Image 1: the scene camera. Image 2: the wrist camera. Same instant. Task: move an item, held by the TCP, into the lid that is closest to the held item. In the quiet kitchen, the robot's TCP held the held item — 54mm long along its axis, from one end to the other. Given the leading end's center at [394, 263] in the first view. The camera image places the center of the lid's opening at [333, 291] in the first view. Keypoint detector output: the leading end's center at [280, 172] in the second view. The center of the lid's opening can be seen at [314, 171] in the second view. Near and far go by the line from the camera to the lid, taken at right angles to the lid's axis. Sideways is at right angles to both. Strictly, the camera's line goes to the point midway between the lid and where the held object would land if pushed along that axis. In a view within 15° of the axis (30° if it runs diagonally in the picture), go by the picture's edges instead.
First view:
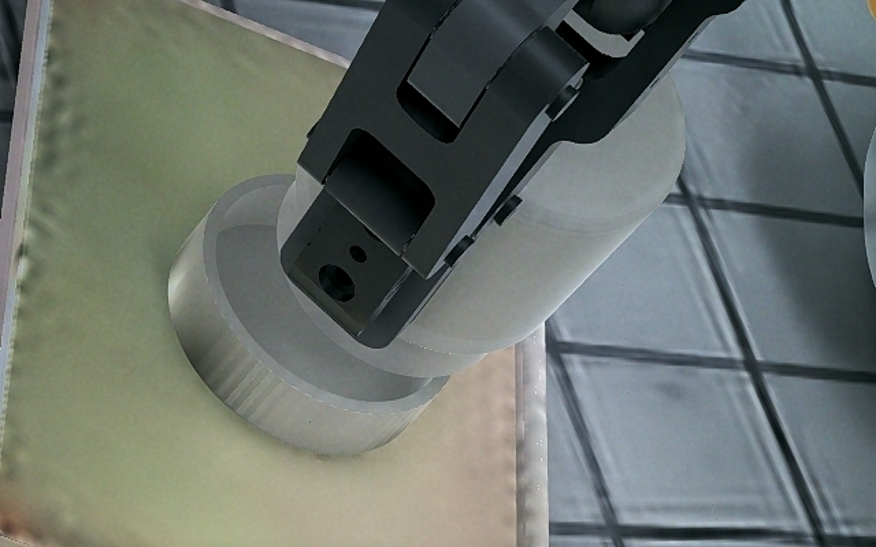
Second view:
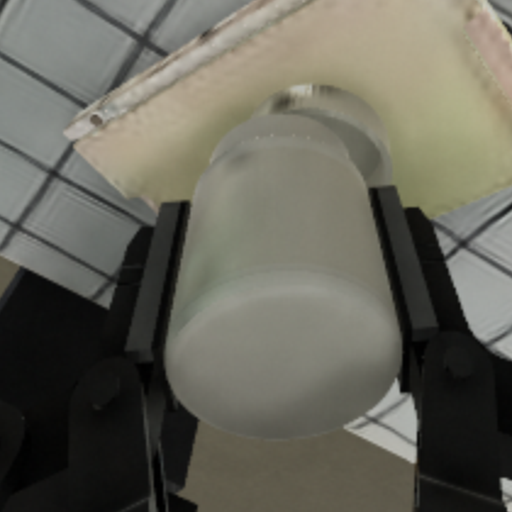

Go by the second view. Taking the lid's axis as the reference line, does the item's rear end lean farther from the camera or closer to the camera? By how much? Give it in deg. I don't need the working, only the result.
2° closer
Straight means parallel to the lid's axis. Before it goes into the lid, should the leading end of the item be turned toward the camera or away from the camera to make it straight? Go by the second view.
toward
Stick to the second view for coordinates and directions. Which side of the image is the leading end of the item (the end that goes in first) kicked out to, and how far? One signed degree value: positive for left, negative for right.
7°
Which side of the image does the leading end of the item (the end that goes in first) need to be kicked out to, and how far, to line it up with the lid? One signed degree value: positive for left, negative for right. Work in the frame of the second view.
-7°
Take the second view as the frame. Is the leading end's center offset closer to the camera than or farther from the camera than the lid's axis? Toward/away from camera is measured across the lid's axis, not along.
Closer
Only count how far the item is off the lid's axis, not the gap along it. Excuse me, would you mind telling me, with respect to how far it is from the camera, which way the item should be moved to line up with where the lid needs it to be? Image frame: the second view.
Farther from the camera
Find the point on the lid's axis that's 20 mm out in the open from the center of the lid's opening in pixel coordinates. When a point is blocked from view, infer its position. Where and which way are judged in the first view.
[395, 218]
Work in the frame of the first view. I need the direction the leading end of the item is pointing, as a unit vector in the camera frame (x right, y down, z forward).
[-0.46, 0.50, 0.74]
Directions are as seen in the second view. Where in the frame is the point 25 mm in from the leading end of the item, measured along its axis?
[281, 245]
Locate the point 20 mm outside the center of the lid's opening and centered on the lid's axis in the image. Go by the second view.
[310, 226]
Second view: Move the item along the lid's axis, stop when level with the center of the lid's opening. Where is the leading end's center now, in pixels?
[282, 161]
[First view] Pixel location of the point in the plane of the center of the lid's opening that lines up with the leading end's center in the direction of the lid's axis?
[379, 280]
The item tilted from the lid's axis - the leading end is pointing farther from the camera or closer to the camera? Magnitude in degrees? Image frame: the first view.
8° farther
